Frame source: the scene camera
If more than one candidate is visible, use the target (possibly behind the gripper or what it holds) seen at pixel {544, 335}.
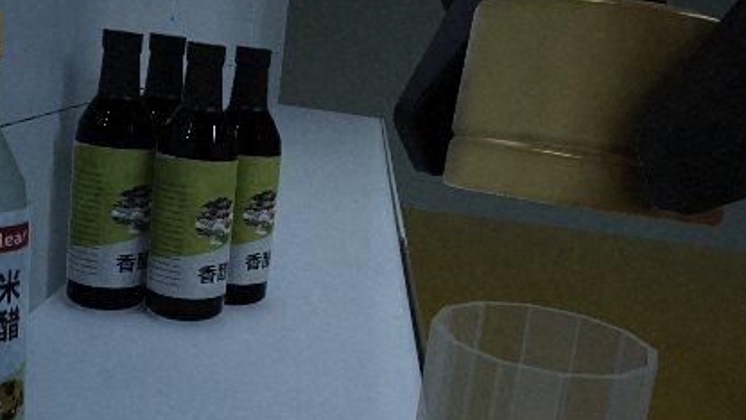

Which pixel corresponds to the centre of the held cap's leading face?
(579, 204)
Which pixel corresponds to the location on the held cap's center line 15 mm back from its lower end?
(598, 92)
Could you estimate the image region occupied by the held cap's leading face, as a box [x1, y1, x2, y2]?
[442, 184, 721, 226]
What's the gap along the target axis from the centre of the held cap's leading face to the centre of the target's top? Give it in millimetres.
19.3 mm
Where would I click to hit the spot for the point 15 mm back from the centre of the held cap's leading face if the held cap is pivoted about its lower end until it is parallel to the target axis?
(600, 92)
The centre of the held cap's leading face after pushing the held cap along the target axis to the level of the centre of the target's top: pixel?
(554, 339)
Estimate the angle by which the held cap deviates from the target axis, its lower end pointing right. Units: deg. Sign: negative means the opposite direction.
1.2
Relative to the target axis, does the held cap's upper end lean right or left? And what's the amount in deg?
1.2 degrees left
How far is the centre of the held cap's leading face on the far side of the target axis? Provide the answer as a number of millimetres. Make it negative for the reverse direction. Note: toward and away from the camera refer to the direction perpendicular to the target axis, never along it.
-0.9
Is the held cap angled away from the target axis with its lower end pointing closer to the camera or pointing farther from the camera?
Closer
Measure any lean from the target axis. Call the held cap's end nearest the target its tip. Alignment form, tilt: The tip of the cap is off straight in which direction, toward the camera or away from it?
The tip is off straight by 7.2° toward the camera.
